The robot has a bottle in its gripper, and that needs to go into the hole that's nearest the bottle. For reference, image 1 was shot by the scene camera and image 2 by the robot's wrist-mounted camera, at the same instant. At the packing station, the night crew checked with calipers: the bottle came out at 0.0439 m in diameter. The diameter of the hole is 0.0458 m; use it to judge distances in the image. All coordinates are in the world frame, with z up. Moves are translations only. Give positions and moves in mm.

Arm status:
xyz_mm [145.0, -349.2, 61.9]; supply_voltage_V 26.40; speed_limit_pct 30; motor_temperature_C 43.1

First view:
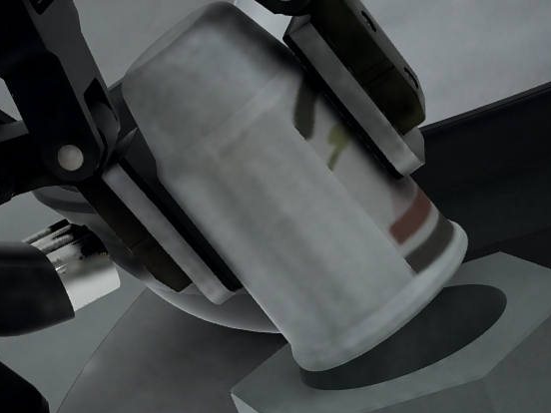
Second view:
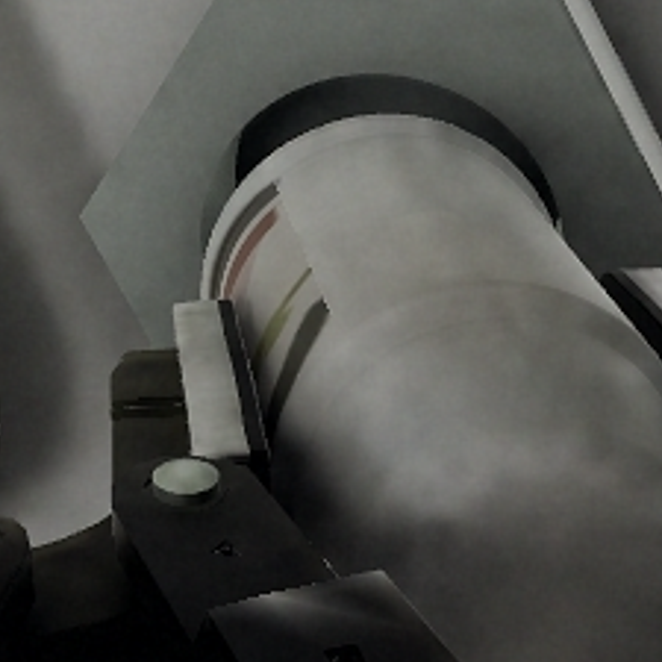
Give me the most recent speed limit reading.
30%
